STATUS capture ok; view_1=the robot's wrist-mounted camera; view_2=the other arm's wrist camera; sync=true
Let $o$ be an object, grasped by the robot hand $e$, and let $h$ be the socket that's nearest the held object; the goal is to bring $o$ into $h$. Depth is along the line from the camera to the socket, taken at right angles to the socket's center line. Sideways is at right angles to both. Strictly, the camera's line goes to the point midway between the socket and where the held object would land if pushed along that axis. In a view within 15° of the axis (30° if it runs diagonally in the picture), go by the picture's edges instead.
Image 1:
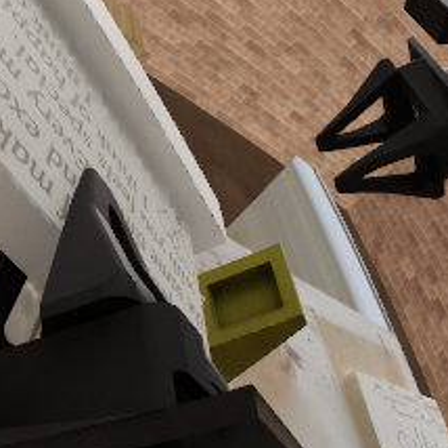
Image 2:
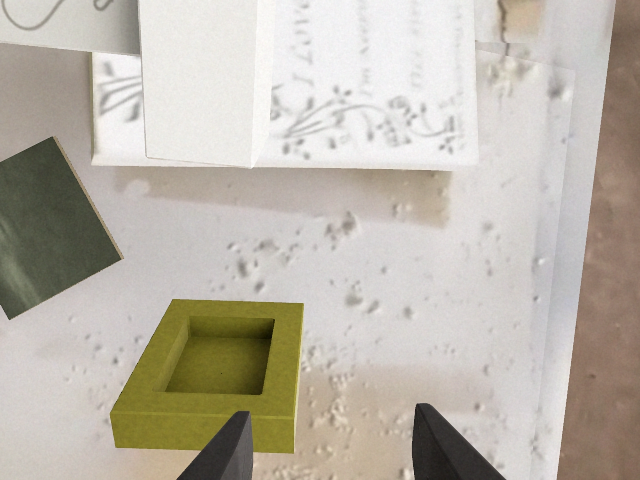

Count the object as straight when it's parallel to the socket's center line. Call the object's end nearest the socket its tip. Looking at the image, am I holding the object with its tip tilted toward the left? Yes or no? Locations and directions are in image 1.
Yes
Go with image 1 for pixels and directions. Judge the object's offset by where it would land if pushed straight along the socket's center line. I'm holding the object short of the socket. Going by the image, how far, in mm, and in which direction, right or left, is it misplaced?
7.3 mm, left
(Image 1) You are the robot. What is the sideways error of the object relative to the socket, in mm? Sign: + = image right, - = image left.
-7.3 mm
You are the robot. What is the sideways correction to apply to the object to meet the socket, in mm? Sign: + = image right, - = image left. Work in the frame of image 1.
+7.3 mm
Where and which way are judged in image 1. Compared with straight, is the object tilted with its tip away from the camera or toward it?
It's tilted with its tip toward the camera.
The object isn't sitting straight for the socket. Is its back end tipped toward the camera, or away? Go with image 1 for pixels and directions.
Away
